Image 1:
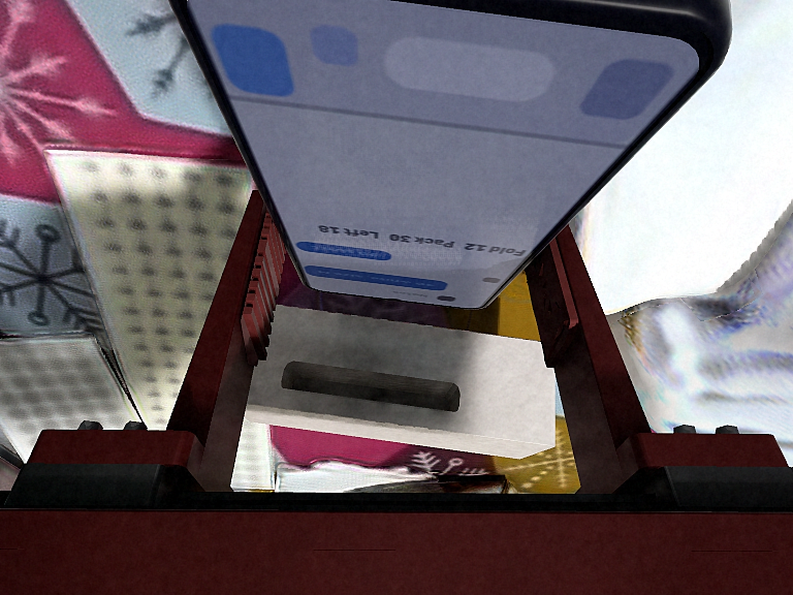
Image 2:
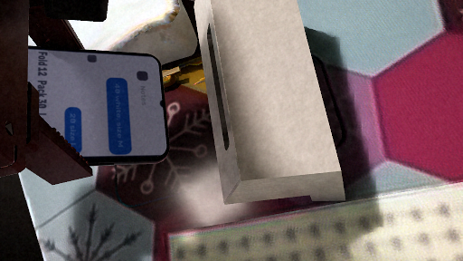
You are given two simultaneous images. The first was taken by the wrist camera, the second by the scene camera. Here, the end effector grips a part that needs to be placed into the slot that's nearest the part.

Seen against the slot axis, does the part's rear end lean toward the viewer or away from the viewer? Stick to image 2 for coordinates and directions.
Toward
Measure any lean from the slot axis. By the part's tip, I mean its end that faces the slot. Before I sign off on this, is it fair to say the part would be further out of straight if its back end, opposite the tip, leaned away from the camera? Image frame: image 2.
No
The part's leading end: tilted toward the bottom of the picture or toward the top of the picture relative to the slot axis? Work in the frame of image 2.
Down
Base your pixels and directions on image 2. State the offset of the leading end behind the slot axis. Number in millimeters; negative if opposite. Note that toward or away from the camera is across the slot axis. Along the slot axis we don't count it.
31.0
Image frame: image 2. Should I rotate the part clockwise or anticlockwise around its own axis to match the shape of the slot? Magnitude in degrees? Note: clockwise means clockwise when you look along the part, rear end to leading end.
1° clockwise
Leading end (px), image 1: [395, 292]
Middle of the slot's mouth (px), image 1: [371, 385]
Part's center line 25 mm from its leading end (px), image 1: [398, 273]
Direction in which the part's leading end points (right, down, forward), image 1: [-0.05, 0.25, 0.97]
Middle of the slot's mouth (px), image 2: [217, 85]
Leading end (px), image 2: [165, 107]
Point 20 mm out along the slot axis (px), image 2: [180, 86]
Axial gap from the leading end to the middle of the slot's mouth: 26.2 mm
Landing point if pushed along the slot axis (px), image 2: [207, 104]
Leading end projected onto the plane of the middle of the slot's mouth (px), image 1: [391, 315]
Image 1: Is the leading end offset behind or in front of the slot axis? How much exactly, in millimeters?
32.3 mm behind
